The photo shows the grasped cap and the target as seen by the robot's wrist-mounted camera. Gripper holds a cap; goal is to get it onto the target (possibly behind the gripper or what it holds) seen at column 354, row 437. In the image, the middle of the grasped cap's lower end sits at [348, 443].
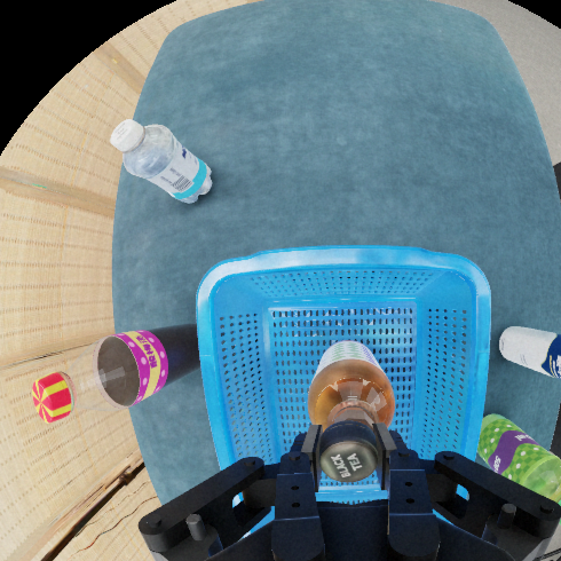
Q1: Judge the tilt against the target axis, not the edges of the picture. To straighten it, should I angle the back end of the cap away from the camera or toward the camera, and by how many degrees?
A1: Toward the camera, 10 degrees
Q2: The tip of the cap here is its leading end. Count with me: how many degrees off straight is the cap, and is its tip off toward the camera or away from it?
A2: 10 degrees, toward the camera.
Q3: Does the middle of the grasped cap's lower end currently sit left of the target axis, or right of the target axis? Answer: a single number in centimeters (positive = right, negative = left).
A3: -0.36
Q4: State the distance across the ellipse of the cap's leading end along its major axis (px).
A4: 56
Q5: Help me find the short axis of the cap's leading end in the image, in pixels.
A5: 43
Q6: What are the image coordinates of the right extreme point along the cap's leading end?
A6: [376, 441]
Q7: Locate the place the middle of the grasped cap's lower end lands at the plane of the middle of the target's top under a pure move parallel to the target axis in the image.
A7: [347, 438]
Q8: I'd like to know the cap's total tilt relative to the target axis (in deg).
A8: 10
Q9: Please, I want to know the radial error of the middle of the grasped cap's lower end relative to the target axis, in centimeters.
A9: 0.36
